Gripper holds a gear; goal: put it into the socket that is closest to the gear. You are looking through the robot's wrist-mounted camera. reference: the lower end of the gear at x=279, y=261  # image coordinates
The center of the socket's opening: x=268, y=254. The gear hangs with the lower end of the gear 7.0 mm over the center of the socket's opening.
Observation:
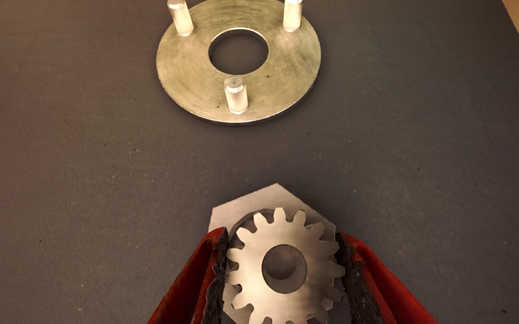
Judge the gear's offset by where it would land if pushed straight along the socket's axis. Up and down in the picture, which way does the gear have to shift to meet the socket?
Up

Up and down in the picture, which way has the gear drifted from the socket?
Down

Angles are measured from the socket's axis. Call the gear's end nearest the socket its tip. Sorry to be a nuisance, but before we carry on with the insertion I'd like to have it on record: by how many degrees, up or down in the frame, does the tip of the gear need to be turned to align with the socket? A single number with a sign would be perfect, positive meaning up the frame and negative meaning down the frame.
-3°

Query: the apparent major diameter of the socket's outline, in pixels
98

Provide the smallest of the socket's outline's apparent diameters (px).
91

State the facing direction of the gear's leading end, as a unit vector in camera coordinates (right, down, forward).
[0.02, 0.30, 0.95]

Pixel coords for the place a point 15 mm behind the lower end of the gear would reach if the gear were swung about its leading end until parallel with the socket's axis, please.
x=282, y=262

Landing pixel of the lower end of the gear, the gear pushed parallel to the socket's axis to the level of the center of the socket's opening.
x=279, y=260
